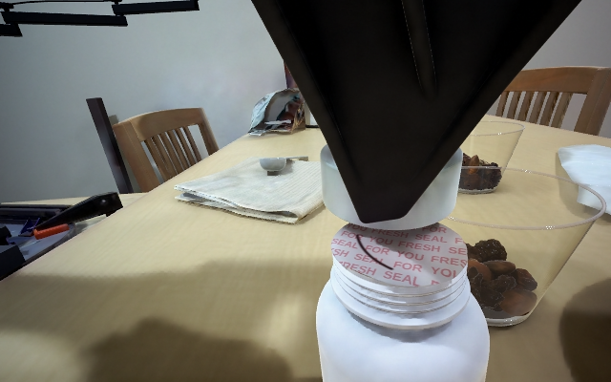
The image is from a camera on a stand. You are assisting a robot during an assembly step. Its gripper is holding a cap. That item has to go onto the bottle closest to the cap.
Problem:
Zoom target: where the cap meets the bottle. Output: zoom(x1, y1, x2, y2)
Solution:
zoom(310, 120, 550, 360)
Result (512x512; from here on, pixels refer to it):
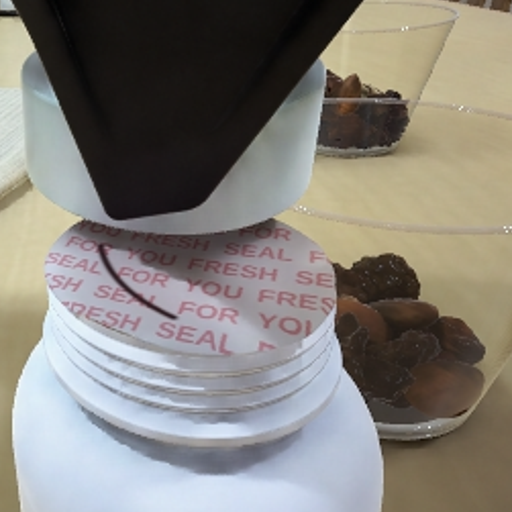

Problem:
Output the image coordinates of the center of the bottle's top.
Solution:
[185, 257]

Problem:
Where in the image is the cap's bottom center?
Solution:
[160, 157]

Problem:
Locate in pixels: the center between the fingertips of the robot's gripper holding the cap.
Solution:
[167, 131]

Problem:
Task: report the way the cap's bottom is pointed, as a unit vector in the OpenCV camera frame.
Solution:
[0.09, 0.89, 0.45]

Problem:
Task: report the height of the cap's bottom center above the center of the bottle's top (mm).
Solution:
5.3

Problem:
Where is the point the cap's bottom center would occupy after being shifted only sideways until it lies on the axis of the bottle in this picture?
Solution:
[185, 221]

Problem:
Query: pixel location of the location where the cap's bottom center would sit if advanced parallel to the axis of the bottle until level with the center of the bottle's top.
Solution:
[160, 187]

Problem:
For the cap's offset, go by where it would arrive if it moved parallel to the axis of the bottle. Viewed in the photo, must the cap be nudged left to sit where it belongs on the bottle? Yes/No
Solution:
No

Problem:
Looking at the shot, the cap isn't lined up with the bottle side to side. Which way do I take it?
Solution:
Right

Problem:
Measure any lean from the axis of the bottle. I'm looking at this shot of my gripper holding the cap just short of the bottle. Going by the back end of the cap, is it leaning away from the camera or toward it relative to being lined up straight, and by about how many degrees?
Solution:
Toward the camera, 6.3°

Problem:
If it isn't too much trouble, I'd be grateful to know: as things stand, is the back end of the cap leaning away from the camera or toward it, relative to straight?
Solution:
Toward

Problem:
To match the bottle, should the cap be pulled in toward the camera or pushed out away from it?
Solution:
Pulled in

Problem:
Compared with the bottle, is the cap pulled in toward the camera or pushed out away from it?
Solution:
Pushed out
